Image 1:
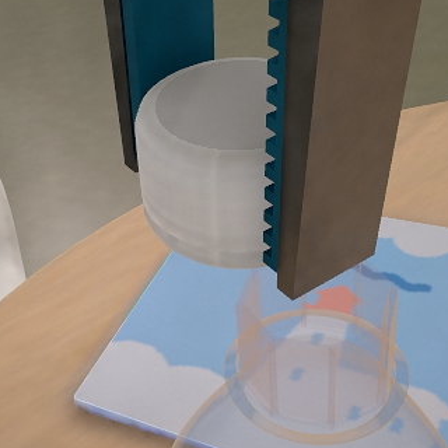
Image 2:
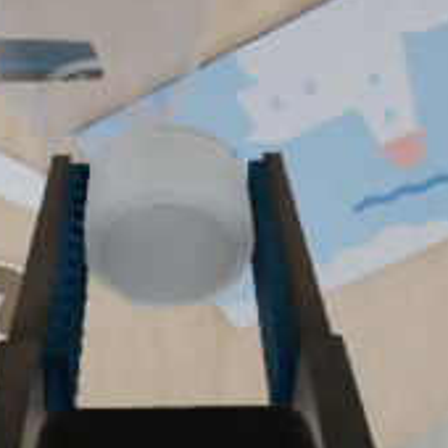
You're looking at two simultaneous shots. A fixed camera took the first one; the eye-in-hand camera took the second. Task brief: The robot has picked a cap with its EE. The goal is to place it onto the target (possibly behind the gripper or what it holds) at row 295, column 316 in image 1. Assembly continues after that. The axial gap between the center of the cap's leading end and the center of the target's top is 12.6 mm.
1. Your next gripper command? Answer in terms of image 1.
Tilt the cap's back end 2° left and 5° away from the camera, pivoting on its leading end. Shift the cap 12 mm right and 8 mm towards the camera. Then guide it straight on.

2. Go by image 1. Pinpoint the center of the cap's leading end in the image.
(240, 211)

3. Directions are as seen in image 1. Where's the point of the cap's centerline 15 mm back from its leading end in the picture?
(239, 138)

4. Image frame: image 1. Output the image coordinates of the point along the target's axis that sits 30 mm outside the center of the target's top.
(316, 140)

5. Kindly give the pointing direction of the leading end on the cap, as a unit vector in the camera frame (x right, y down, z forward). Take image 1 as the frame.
[0.08, 0.76, 0.65]

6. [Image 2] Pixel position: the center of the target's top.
(100, 164)

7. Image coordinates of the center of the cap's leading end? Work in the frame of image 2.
(166, 181)

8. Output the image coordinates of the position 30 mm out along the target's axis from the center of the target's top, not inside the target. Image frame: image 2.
(104, 263)

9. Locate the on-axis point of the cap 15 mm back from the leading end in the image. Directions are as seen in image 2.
(167, 230)

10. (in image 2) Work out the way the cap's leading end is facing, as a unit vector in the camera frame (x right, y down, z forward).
[-0.01, -0.56, 0.83]

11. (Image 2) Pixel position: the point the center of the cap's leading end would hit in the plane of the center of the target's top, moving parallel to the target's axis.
(161, 145)

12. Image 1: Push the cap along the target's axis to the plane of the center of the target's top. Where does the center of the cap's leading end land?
(244, 269)

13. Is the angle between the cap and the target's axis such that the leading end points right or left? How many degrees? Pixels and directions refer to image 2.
5° right
